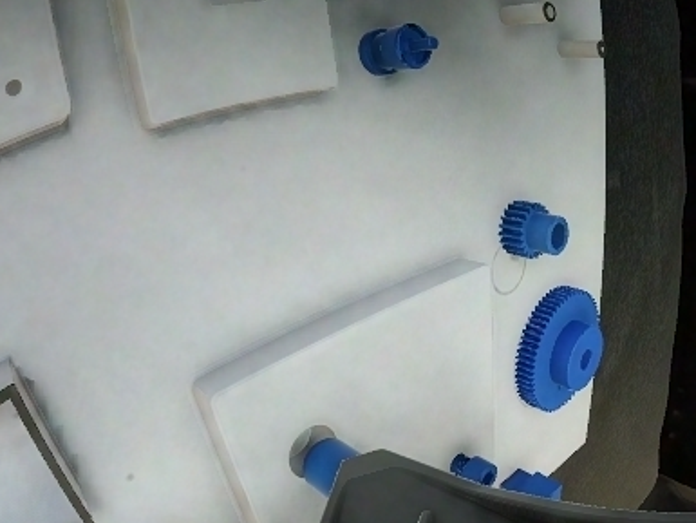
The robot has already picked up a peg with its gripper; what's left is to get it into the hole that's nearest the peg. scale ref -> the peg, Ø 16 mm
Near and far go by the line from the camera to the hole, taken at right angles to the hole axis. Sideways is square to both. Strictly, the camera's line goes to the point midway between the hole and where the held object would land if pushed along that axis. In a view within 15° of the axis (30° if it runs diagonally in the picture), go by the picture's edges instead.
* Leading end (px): x=326, y=463
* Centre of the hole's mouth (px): x=313, y=452
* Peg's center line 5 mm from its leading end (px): x=335, y=469
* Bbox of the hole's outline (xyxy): [289, 425, 336, 478]
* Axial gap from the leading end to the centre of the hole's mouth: 3.7 mm
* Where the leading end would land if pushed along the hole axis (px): x=319, y=458
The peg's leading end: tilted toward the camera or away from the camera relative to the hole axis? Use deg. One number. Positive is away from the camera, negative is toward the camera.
11
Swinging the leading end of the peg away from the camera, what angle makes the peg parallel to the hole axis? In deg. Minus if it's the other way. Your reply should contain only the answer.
-11
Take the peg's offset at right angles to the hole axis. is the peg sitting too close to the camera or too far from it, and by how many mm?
too far from the camera, 3.3 mm
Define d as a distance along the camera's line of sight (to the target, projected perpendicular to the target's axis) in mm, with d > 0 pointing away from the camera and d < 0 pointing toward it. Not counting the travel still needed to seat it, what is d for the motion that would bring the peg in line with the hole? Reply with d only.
-3.3
